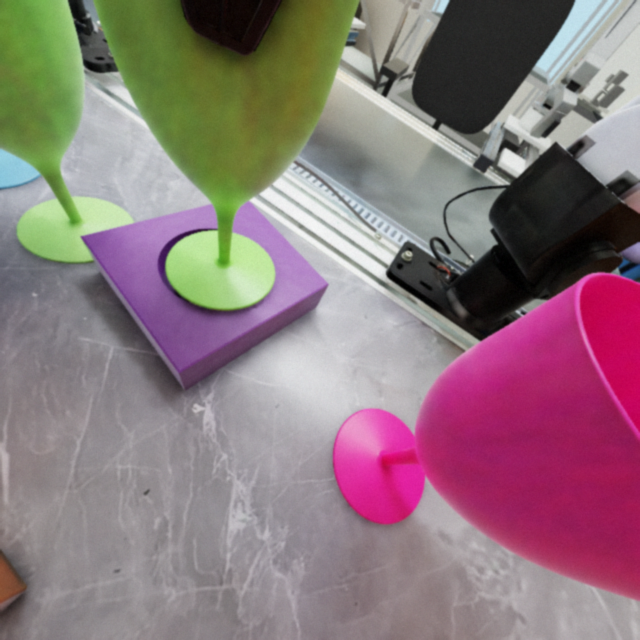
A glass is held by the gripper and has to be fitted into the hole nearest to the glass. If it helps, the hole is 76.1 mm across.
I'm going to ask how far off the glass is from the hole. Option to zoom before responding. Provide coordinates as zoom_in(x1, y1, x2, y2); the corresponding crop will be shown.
zoom_in(0, 30, 390, 420)
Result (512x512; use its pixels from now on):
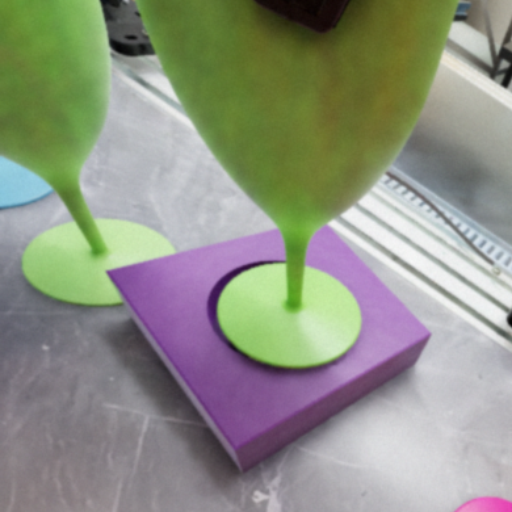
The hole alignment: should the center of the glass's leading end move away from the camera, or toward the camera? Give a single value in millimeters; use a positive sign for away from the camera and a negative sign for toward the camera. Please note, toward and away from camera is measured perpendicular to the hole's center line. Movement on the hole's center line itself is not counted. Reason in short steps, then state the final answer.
Leading end at (294, 312), hole at (284, 308)
Gap along the axis ≈ 2.2 mm
Pushed straight in, it lands at (294, 315)
Its miss has a component of 6.3 px toward the camera
Scale that way ≈ 1.36 px/mm
Offset = 6.3 / 1.36 = 4.6 mm
Answer: 4.6
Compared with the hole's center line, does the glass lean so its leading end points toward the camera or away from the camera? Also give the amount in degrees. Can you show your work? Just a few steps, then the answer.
If it were straight, the glass would be seen about 41° from end-on
It's seen about 41° from end-on
Its upper end leans 41 - 41 = 0°
Answer: 0°
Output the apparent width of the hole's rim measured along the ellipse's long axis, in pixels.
146
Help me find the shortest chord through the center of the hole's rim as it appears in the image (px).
103
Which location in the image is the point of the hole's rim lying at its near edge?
(283, 364)
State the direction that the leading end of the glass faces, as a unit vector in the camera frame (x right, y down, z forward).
[-0.31, 0.51, 0.80]
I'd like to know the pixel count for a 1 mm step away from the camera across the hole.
1.4
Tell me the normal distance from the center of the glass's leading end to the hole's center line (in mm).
6.9
